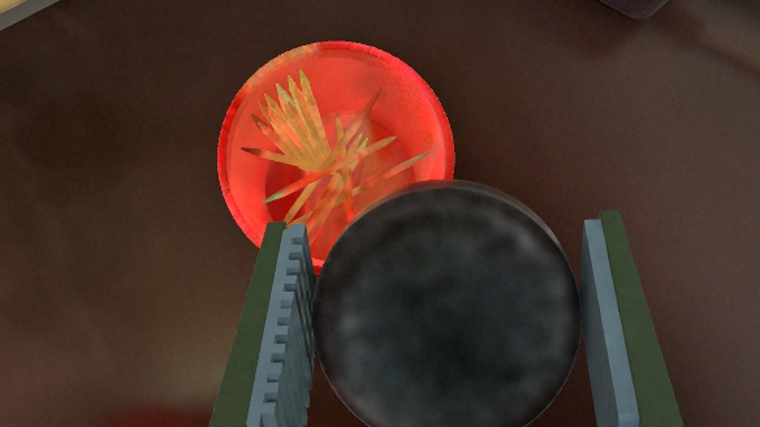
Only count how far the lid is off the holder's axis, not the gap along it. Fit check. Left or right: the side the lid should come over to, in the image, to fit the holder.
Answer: Left
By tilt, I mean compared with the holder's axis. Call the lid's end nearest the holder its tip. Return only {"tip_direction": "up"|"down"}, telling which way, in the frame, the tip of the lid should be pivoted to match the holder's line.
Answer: {"tip_direction": "down"}
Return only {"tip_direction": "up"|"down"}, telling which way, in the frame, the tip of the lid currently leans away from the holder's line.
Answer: {"tip_direction": "up"}
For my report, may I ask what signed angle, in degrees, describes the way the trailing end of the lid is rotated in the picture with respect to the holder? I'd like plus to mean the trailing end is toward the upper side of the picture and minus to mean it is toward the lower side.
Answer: -14°
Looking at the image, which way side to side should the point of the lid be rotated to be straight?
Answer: Left
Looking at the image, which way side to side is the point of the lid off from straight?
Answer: Right
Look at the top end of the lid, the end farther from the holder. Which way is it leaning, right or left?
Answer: Left
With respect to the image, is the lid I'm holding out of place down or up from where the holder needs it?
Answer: down
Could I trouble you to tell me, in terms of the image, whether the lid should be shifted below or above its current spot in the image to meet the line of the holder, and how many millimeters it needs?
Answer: Above, 31.6 mm
